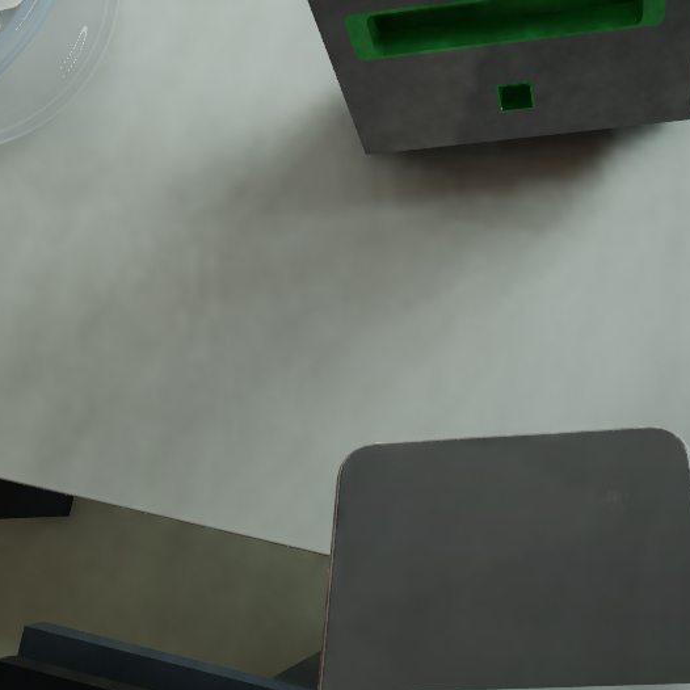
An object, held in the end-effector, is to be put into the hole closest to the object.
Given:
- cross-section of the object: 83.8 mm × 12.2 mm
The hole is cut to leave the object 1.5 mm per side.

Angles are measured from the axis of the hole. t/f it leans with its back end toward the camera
true
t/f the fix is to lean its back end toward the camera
false
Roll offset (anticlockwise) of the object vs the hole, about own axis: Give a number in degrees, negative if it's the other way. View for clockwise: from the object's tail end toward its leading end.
-3
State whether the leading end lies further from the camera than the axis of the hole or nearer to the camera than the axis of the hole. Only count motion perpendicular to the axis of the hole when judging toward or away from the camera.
further
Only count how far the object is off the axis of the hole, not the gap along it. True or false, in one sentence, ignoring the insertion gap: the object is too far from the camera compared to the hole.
True, it is too far from the camera.
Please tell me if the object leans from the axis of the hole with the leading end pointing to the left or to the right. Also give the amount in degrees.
1 degree left
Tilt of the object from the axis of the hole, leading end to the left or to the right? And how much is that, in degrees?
1 degree left
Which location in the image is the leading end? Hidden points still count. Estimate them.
[512, 443]
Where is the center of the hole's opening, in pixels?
[504, 20]
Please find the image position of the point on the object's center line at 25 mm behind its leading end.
[516, 537]
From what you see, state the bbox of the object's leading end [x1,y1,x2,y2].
[354, 421, 670, 464]
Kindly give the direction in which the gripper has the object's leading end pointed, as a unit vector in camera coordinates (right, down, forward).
[-0.02, -0.84, 0.54]
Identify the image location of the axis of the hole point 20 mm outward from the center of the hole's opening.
[505, 65]
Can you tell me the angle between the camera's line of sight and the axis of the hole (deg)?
38
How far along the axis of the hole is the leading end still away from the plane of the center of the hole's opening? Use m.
0.1450 m
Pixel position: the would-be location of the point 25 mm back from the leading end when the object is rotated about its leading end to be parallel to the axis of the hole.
[514, 542]
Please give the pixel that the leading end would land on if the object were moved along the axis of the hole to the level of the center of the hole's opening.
[503, 33]
